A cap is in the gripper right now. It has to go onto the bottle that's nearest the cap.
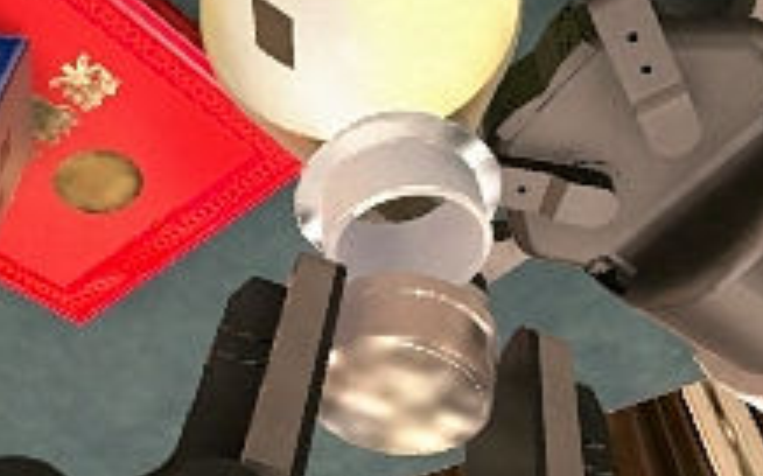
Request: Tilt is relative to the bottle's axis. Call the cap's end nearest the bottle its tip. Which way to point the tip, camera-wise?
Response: Toward the camera.
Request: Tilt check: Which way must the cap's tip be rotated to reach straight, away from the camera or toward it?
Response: The tip must be rotated 3.8° toward the camera.
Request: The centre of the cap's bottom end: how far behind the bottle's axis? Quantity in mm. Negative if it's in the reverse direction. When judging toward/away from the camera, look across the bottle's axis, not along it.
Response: 12.6
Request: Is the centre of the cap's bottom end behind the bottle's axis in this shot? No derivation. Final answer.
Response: yes
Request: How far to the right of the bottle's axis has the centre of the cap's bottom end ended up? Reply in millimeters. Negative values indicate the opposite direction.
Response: -2.9
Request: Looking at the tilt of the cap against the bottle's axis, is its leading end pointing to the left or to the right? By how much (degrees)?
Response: right, 12.6 deg
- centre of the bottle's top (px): (409, 251)
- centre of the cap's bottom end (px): (405, 336)
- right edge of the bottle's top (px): (494, 235)
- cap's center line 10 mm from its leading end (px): (398, 389)
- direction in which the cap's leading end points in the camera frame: [0.09, -0.67, 0.74]
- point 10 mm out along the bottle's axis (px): (419, 302)
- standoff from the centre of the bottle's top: 5.4 mm
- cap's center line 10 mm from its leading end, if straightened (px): (414, 390)
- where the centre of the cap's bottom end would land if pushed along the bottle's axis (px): (400, 309)
